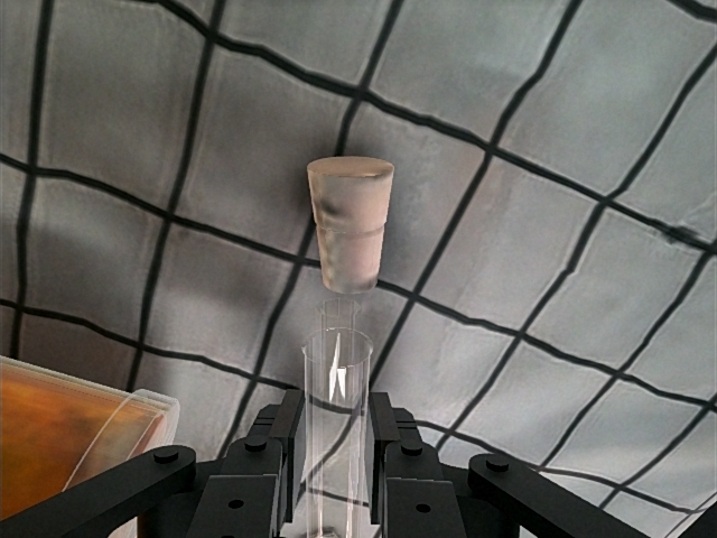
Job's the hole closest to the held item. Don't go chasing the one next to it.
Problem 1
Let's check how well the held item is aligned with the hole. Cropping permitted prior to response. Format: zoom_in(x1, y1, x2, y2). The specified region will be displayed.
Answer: zoom_in(240, 230, 440, 430)
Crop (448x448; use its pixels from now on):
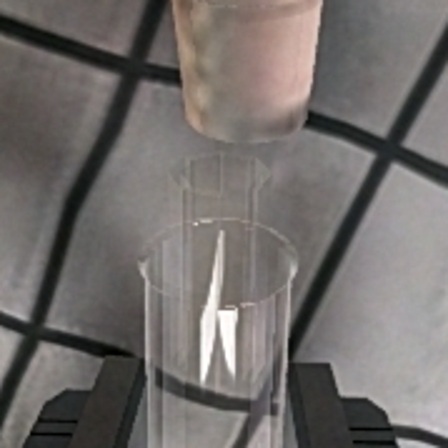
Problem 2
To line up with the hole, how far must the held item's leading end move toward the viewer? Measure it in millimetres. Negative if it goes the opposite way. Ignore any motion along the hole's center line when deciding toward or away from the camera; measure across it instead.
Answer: 0.2
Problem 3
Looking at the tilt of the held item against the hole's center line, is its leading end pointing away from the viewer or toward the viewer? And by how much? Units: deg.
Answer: away, 3 degrees
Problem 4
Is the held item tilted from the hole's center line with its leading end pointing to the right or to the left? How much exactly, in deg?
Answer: right, 1 degree
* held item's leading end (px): [220, 172]
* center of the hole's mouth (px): [246, 115]
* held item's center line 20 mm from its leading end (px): [218, 306]
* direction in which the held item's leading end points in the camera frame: [0.03, -0.92, -0.39]
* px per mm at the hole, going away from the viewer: 3.7
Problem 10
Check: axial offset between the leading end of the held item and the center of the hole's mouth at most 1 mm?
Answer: no
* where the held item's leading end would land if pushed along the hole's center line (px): [219, 115]
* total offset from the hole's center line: 3.3 mm
